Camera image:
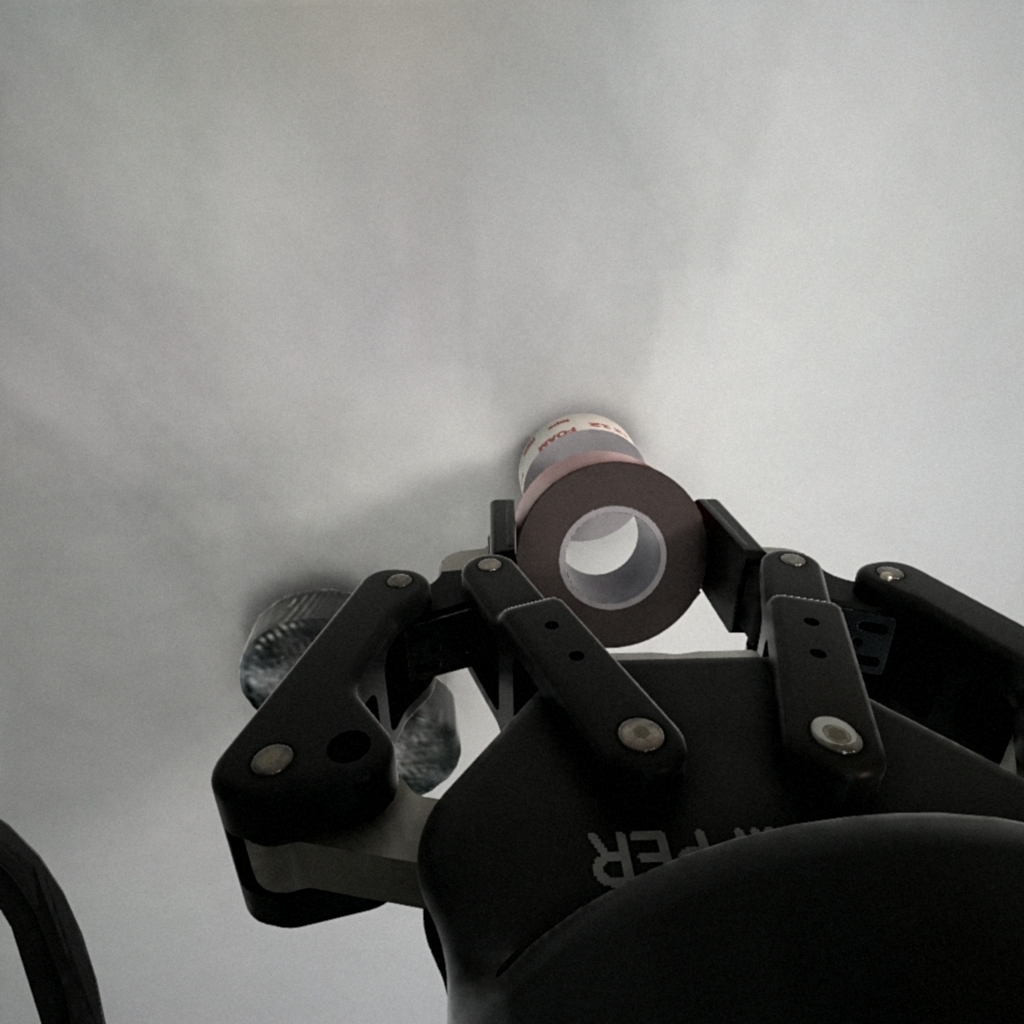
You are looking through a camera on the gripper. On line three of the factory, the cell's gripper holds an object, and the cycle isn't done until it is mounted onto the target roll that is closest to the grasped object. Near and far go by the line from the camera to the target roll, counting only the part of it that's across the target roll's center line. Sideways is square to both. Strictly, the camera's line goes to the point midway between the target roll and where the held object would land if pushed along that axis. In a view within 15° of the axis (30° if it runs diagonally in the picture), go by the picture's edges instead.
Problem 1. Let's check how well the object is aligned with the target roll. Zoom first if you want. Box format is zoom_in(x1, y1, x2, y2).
zoom_in(460, 360, 790, 690)
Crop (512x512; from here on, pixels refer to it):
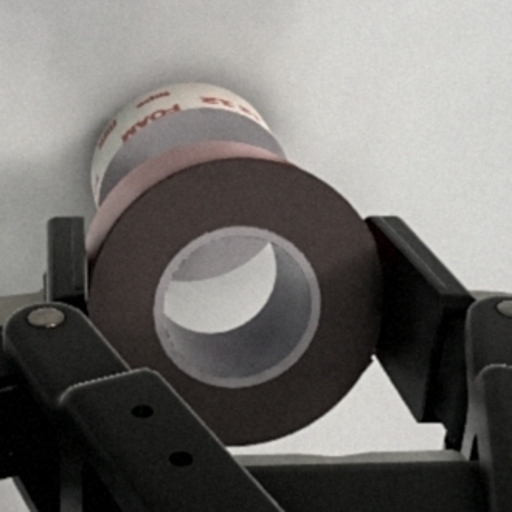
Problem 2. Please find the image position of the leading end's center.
[213, 272]
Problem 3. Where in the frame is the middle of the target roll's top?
[195, 199]
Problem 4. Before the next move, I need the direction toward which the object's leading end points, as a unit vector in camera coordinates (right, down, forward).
[-0.03, -0.21, 0.98]
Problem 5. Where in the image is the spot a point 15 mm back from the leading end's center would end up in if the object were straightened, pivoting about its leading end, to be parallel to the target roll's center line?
[231, 314]
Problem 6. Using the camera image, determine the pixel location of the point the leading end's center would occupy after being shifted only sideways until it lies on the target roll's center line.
[229, 278]
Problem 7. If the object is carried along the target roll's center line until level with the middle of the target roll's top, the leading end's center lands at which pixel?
[181, 194]
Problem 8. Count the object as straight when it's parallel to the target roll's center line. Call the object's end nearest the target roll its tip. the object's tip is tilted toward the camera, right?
no
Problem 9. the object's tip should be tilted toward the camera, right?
yes
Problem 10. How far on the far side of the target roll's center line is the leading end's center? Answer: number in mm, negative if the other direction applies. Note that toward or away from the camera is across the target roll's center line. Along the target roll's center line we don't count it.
-3
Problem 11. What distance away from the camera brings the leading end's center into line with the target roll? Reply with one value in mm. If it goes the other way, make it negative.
3
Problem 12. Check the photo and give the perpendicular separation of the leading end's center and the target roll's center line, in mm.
4
